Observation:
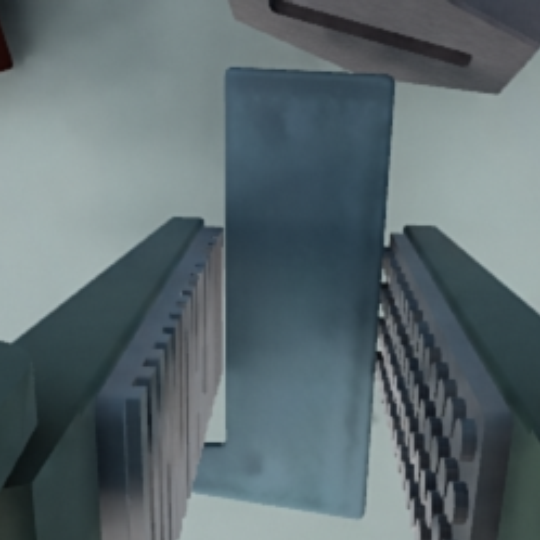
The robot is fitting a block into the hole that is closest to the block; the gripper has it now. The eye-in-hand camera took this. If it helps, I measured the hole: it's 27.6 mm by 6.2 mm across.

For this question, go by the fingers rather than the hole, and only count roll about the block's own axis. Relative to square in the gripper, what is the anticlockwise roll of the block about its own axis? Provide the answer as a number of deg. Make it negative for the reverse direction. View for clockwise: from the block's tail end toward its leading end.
12
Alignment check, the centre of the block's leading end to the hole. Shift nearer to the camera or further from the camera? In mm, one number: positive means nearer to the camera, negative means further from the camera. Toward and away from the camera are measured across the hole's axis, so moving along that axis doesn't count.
0
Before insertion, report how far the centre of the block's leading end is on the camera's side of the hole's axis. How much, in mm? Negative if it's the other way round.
0
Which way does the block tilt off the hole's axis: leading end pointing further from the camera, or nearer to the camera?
Nearer
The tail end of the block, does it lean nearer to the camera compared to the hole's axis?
No
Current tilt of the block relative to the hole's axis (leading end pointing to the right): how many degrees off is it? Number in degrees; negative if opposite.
-12
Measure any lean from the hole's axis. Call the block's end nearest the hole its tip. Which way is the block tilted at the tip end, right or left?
Left
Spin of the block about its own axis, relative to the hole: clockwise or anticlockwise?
Anticlockwise
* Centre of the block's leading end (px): (309, 68)
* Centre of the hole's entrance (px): (369, 33)
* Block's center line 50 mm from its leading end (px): (283, 418)
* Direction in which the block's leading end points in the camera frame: [0.07, -0.93, -0.36]
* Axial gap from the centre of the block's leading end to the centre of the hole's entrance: 7 mm
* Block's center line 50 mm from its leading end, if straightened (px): (208, 428)
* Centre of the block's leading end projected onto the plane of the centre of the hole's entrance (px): (323, 17)
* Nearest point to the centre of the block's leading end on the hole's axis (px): (355, 83)
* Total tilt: 18 degrees
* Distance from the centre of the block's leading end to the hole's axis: 6 mm
